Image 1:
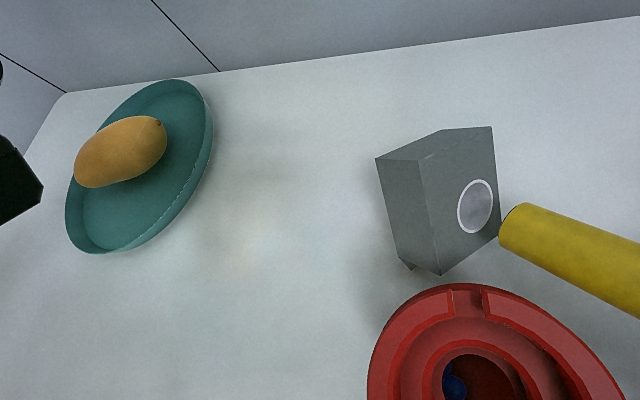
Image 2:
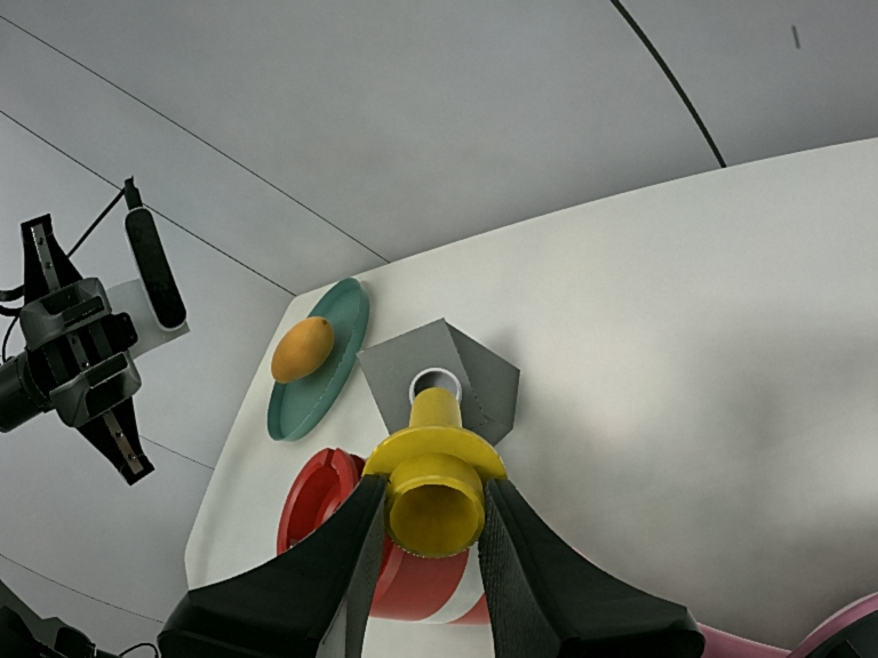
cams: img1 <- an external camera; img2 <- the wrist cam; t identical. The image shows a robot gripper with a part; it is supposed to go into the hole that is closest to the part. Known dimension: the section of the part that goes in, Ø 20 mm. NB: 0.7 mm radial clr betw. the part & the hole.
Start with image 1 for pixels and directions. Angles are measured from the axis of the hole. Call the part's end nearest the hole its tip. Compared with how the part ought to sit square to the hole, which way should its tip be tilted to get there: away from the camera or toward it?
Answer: Away from the camera
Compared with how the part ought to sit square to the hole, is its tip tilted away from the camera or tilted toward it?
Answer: Toward it
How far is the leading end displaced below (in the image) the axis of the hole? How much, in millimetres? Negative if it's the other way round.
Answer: 4.3
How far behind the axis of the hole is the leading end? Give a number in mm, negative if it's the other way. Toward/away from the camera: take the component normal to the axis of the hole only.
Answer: 0.8
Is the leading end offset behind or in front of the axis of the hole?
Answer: behind
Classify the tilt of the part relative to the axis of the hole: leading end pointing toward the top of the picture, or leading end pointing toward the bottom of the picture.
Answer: up
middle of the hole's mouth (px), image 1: (475, 206)
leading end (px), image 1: (514, 224)
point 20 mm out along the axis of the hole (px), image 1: (524, 215)
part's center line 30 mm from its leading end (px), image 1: (609, 267)
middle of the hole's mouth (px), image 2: (435, 394)
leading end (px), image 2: (435, 409)
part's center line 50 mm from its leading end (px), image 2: (434, 468)
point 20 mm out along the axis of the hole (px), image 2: (435, 400)
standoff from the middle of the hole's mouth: 17.0 mm
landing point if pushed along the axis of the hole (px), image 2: (435, 403)
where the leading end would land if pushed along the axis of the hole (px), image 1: (474, 216)
